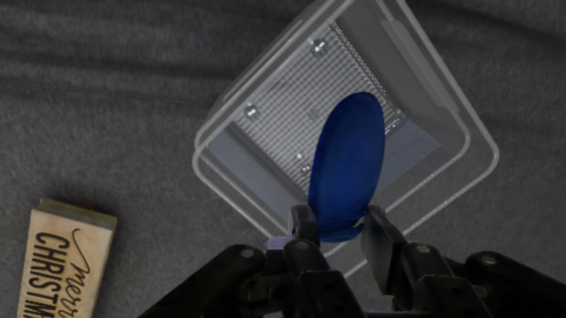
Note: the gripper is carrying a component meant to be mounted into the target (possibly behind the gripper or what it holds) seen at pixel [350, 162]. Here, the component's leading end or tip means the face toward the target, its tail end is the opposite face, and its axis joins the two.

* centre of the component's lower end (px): (345, 172)
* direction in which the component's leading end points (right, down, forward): [0.00, -0.44, 0.90]
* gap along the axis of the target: 5.1 mm
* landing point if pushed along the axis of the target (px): (342, 167)
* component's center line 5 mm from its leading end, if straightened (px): (349, 177)
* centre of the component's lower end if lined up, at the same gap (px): (353, 167)
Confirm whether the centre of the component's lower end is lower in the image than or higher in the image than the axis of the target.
lower
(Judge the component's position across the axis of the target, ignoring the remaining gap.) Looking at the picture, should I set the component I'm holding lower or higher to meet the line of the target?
higher
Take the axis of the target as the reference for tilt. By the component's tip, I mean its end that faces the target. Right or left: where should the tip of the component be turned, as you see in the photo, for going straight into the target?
left
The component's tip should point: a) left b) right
a
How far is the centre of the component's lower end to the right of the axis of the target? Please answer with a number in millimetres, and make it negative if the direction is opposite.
-3.2
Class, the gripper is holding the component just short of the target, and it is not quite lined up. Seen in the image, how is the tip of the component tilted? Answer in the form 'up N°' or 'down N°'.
down 4°
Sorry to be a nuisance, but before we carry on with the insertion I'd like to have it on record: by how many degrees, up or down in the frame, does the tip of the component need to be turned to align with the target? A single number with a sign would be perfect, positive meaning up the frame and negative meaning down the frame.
+4°
